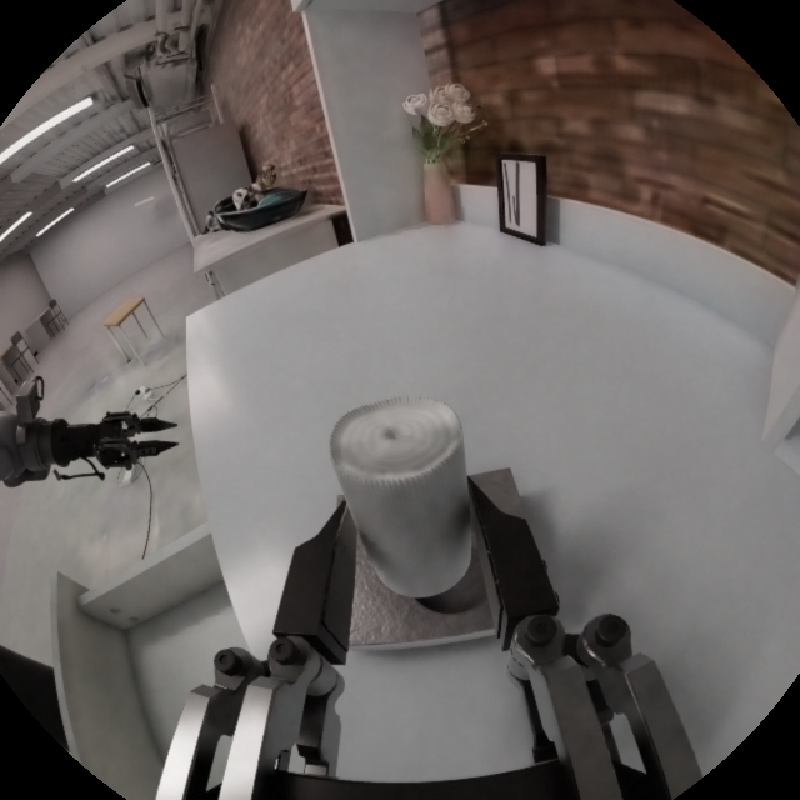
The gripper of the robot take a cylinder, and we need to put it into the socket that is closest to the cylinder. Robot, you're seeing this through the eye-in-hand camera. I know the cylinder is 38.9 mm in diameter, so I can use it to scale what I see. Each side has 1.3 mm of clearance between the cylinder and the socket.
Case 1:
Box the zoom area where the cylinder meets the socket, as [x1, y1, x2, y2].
[270, 250, 610, 590]
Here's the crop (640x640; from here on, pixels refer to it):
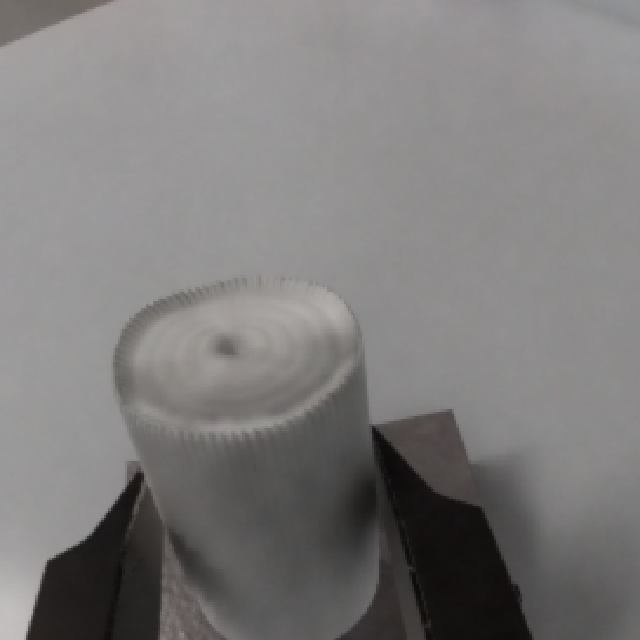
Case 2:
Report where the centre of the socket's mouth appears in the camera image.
(340, 600)
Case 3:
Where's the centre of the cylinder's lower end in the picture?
(287, 577)
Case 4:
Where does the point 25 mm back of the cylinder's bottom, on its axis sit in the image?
(270, 506)
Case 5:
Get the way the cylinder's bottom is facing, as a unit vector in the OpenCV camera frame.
[0.17, 0.84, 0.52]
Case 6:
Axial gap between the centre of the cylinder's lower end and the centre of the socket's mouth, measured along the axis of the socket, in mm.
19 mm
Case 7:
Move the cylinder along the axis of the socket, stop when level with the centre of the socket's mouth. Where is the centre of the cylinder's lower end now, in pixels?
(295, 602)
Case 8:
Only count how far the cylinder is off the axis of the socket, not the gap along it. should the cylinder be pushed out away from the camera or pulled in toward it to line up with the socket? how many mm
pulled in toward the camera, 2 mm
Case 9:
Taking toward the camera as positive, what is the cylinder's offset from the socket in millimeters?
-2 mm
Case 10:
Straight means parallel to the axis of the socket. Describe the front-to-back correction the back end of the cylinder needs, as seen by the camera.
Leaning toward the camera
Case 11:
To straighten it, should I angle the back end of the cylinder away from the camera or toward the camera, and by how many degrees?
Toward the camera, 12 degrees
